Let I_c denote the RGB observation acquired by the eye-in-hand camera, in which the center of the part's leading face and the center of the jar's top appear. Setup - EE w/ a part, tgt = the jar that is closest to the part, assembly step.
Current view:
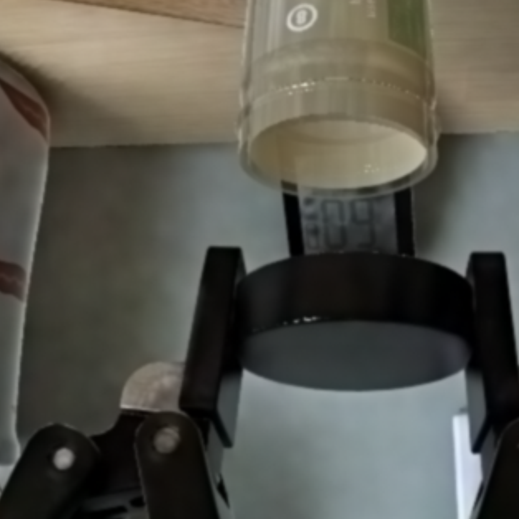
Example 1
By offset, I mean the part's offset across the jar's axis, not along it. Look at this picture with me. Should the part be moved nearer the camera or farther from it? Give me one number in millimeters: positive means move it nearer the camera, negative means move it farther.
-1.4 mm
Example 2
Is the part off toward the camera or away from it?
toward
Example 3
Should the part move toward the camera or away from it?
away
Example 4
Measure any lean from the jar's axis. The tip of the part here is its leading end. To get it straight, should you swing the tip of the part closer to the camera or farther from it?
closer
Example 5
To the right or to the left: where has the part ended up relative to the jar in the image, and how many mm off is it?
To the right, 3.4 mm
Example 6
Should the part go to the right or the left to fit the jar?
It should go to the left.
